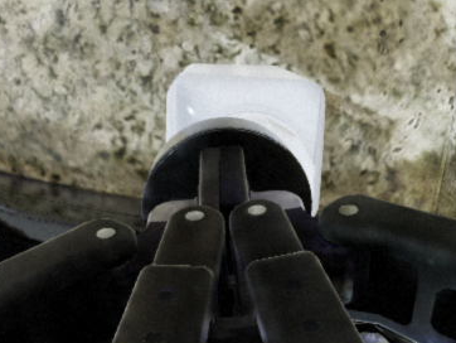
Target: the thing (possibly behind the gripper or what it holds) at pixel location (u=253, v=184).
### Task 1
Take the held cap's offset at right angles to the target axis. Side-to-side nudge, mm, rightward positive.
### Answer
11 mm

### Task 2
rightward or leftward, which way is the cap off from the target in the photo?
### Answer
leftward

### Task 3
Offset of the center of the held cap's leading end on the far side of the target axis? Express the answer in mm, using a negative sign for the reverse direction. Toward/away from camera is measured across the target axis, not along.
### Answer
-3

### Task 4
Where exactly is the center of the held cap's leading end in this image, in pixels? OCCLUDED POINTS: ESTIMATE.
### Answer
(224, 190)

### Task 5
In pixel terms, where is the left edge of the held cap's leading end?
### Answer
(149, 202)

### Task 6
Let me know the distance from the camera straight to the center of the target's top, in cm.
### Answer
17.5 cm

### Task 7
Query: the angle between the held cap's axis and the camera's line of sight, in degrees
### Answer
20

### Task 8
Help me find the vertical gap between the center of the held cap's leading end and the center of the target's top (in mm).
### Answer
10

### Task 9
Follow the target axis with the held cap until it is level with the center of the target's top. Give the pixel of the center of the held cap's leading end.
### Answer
(223, 181)
